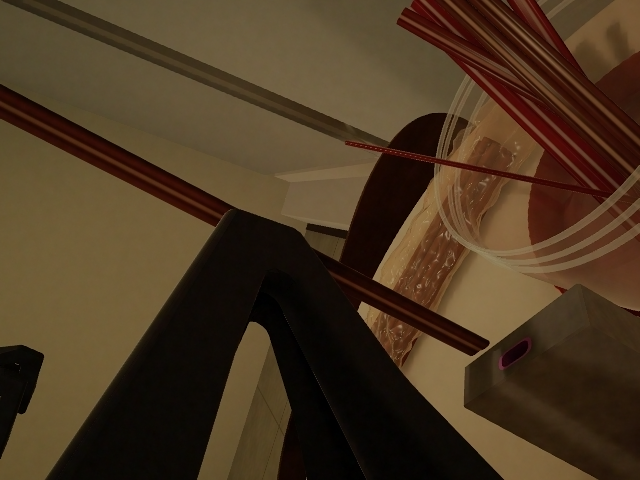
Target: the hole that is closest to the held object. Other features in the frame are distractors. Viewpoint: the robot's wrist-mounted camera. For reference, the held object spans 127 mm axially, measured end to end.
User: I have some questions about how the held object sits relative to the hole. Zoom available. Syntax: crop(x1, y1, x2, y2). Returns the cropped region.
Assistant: crop(350, 230, 550, 430)
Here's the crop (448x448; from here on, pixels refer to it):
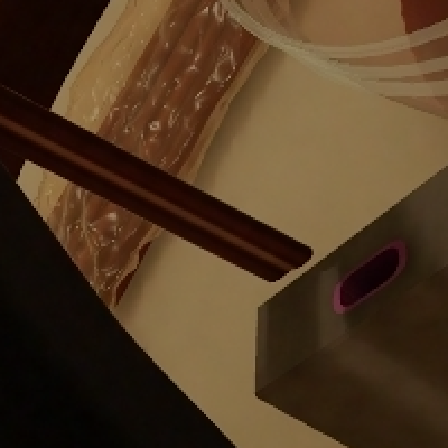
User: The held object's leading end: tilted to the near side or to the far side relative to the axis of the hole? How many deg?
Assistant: 11° to the far side
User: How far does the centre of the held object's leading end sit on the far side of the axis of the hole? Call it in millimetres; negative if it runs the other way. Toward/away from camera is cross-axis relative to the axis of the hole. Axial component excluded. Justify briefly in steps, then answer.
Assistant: Leading end at [289, 265], hole at [368, 277]
Gap along the axis ≈ 3.7 mm
Pushed straight in, it lands at [322, 283]
Its miss has a component of 38.2 px to the far side
Scale that way ≈ 5.8 px/mm
Offset = 38.2 / 5.8 = 6.6 mm
Final answer: +6.6
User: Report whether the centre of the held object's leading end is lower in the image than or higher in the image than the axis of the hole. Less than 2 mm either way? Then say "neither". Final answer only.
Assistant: lower
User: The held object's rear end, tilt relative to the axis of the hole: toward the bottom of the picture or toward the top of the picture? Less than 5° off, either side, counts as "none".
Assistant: none
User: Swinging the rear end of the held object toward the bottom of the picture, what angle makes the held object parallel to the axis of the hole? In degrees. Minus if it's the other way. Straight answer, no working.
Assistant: -1
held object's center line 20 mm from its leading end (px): [124, 179]
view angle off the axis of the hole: 60°
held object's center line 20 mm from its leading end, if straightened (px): [112, 167]
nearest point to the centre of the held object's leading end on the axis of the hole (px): [334, 258]
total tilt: 11°
